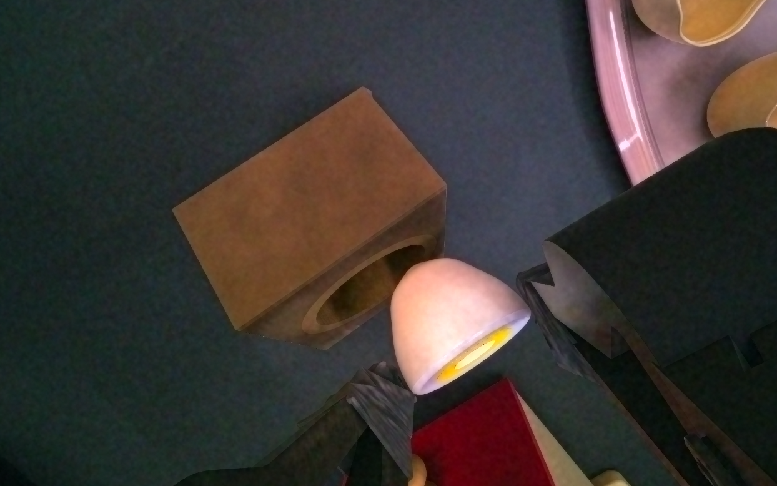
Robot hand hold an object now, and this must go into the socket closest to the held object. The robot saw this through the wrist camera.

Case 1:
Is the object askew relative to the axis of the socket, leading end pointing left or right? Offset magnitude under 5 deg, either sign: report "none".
none
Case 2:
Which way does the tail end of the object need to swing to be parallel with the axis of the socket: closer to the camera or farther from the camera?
farther
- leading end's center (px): (413, 268)
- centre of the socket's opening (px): (372, 286)
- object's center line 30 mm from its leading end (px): (471, 350)
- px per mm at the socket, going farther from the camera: 0.9
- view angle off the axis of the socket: 75 deg
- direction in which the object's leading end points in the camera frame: [-0.51, -0.73, 0.46]
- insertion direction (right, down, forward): [-0.57, -0.76, 0.32]
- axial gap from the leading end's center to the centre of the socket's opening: 3.0 mm
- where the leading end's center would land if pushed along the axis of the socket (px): (407, 260)
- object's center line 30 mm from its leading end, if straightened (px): (474, 350)
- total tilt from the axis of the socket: 9 deg
